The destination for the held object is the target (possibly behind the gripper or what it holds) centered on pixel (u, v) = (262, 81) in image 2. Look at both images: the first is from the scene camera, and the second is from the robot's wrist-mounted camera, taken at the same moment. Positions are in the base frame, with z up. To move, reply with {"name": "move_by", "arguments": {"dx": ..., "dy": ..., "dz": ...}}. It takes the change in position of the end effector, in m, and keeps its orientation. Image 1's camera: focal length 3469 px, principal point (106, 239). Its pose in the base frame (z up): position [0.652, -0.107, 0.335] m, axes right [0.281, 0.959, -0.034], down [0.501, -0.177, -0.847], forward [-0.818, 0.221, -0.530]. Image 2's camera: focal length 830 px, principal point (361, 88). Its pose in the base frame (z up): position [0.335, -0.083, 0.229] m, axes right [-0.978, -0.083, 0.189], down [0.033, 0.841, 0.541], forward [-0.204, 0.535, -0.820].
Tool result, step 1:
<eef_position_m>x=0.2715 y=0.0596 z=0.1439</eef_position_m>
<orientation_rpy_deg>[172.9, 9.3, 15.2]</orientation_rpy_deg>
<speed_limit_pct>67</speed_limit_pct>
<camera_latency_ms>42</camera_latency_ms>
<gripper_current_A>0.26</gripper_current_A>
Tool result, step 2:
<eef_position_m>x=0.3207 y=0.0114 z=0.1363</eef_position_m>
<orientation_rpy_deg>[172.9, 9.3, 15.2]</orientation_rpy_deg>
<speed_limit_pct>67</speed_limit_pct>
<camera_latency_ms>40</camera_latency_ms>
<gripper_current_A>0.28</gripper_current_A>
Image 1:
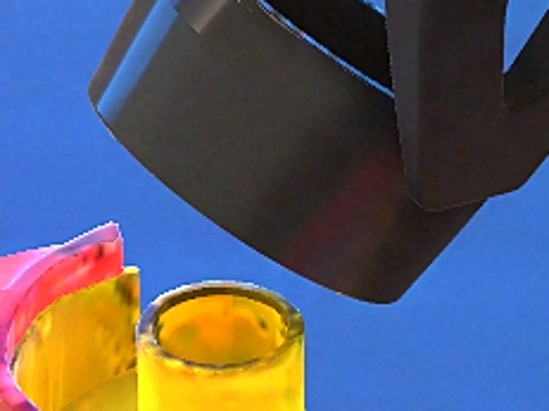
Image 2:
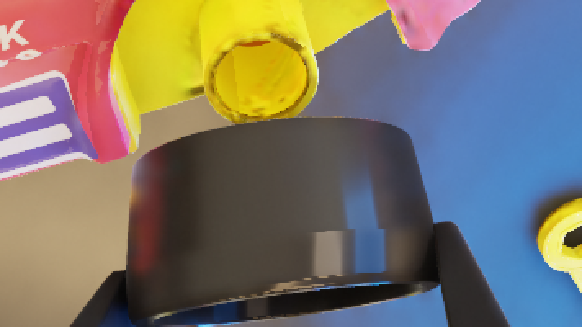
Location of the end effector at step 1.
x=0.2715 y=0.0596 z=0.1439
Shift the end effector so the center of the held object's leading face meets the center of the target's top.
{"name": "move_by", "arguments": {"dx": 0.0005, "dy": -0.0035, "dz": -0.0177}}
